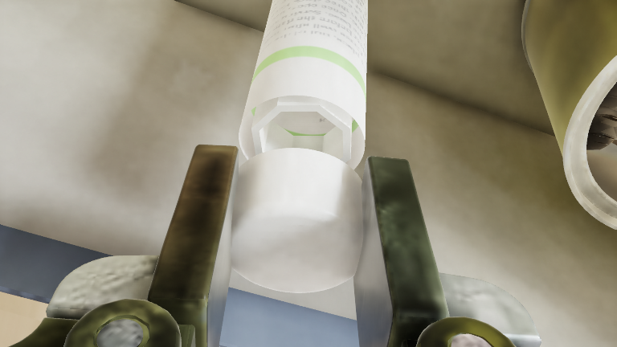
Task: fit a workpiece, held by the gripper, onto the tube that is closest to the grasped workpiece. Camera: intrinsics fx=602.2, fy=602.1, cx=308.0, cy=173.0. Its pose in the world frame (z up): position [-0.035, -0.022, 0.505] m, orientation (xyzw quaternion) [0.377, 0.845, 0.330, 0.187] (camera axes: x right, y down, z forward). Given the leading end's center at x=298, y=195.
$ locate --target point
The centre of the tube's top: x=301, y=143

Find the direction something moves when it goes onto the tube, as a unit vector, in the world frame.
[0.00, 0.00, -1.00]
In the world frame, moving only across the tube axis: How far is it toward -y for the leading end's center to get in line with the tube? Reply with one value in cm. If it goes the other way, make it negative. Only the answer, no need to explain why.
0.3
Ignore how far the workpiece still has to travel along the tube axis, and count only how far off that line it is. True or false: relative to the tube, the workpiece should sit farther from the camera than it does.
False
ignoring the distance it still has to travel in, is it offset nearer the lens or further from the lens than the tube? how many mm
further from the lens, 4 mm
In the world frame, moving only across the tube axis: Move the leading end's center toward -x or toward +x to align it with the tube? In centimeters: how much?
0.3 cm -x
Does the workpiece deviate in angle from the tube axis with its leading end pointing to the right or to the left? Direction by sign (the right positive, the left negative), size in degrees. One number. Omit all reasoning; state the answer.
-2
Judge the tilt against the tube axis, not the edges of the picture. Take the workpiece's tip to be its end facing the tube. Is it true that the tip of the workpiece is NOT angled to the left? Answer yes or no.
no
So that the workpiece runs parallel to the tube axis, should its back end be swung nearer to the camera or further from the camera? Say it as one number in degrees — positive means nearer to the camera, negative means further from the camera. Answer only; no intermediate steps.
0
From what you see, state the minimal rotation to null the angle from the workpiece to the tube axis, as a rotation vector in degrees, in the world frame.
[1, 1, 0]
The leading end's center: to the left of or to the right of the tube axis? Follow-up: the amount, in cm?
0.0 cm
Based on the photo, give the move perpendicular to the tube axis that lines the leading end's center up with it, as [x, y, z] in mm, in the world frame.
[-3.4, -2.9, 0.0]
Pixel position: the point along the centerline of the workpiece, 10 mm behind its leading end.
x=295, y=237
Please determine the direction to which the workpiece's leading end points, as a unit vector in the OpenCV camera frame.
[0.04, -0.70, 0.71]
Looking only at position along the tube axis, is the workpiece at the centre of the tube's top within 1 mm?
No
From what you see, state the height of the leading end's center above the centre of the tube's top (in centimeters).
0.9
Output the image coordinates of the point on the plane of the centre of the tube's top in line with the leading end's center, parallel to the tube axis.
x=301, y=161
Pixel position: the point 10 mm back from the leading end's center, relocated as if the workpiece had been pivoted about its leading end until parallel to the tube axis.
x=293, y=237
